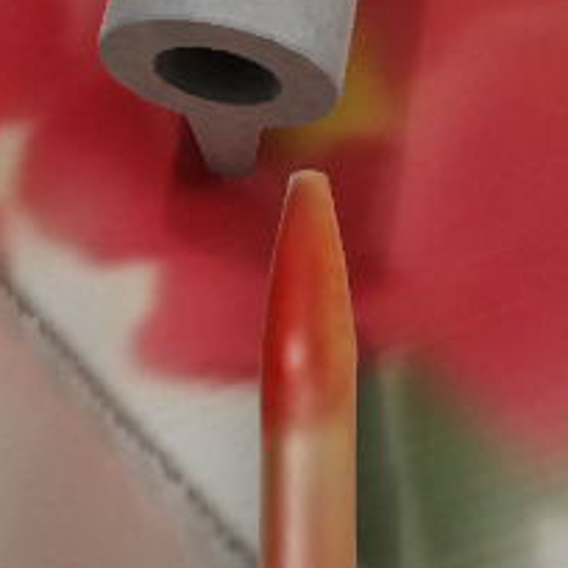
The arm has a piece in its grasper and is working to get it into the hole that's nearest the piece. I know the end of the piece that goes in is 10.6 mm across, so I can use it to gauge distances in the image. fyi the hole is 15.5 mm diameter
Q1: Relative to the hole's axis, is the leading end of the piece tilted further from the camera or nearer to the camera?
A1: further
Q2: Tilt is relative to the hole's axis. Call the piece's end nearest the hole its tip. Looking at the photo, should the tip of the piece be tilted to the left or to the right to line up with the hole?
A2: To the right.
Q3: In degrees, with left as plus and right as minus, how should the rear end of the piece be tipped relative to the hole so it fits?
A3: +9°
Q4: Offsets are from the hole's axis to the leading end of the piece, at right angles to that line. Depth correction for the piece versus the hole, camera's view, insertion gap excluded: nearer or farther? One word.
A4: nearer
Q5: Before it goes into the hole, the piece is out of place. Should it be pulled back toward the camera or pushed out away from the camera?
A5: Pulled back
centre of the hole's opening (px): x=216, y=76
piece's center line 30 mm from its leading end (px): x=308, y=450
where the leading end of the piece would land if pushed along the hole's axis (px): x=321, y=107
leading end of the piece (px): x=308, y=177
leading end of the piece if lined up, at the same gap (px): x=201, y=146
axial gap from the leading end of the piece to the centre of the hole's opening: 8.8 mm
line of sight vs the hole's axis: 67°
